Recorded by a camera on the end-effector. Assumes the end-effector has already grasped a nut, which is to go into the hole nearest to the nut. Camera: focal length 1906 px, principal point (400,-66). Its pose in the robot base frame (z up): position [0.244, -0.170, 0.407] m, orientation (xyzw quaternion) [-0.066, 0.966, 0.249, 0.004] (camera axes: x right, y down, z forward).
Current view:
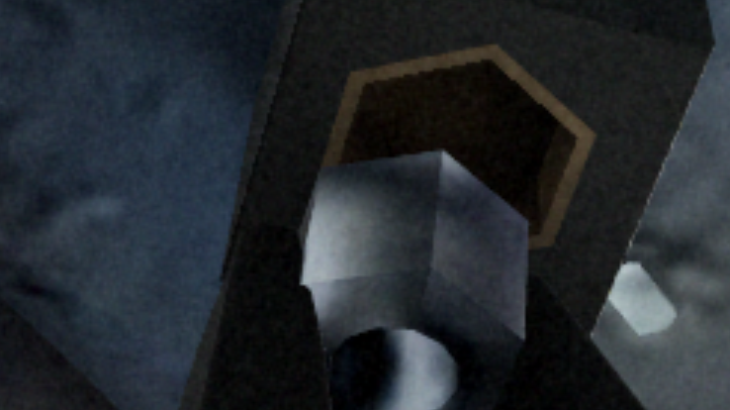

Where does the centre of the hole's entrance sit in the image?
(453,160)
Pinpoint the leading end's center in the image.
(408,237)
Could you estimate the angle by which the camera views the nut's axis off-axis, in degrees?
44 degrees
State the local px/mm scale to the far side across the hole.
11.2
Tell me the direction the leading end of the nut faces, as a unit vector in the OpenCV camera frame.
[0.08, -0.57, 0.82]
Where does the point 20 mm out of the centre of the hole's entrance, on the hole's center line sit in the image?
(448,343)
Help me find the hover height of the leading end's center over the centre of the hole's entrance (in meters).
0.0090 m
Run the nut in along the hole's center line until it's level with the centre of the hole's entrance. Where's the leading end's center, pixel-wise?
(413,161)
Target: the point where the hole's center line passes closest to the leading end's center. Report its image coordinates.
(451,236)
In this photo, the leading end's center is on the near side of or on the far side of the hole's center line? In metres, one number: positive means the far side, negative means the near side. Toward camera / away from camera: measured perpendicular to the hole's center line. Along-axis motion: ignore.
0.0002
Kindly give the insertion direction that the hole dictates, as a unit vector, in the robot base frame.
[0.00, 0.00, -1.00]
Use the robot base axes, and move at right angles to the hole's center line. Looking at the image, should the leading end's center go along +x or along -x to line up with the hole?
-x
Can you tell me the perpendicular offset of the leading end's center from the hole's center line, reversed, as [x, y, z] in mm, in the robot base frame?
[-2.9, -0.5, 0.0]
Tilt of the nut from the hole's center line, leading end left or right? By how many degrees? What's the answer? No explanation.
right, 2 degrees
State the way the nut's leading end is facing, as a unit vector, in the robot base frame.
[-0.02, -0.11, -0.99]
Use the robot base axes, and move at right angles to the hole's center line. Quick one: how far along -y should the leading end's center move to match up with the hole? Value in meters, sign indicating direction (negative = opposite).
0.0005
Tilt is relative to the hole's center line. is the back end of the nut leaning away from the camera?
yes
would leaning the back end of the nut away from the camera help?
no
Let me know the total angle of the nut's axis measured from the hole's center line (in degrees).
7 degrees
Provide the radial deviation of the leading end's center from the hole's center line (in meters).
0.0030 m
